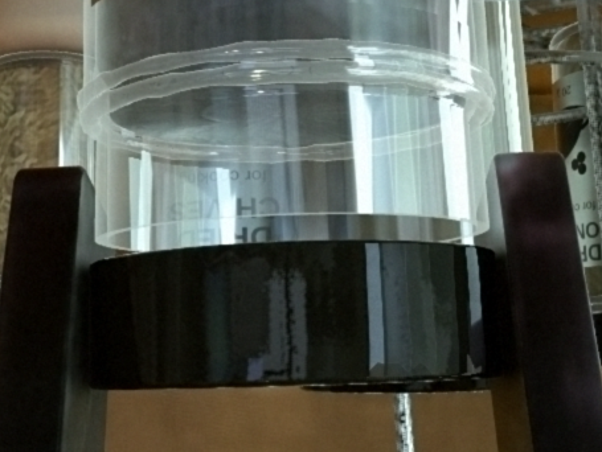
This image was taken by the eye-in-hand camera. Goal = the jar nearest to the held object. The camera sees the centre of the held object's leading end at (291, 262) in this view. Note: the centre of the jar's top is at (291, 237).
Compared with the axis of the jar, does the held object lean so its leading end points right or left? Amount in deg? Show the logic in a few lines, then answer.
Leading end at (291, 262)
10 mm back along its center line: (295, 357)
If it were straight, that would be at (295, 357)
The difference has a component of 0.1 px right
At about 9.37 px/mm, that's 0.1 / 9.37 = 0.0 mm
Its tail end leans asin(0.0 / 10) = 0° that way
Final answer: 0 deg

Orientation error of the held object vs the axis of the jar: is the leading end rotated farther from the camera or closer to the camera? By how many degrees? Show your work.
If it were straight, the held object would be seen about 85° from end-on
It's seen about 85° from end-on
Its tail end leans 85 - 85 = 0°
Final answer: 0 deg

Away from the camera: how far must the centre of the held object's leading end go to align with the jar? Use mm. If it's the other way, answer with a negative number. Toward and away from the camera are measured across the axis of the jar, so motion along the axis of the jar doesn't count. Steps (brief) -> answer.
Leading end at (291, 262), jar at (291, 237)
Gap along the axis ≈ 1.8 mm
Pushed straight on, it lands at (291, 245)
Its miss has a component of 7.9 px farther from the camera
Scale that way ≈ 0.94 px/mm
Offset = 7.9 / 0.94 = 8.4 mm
Final answer: -8.4
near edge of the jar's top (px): (290, 213)
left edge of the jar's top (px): (95, 243)
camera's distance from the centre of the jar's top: 11.4 cm
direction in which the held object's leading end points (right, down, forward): [-0.03, -0.95, 0.30]
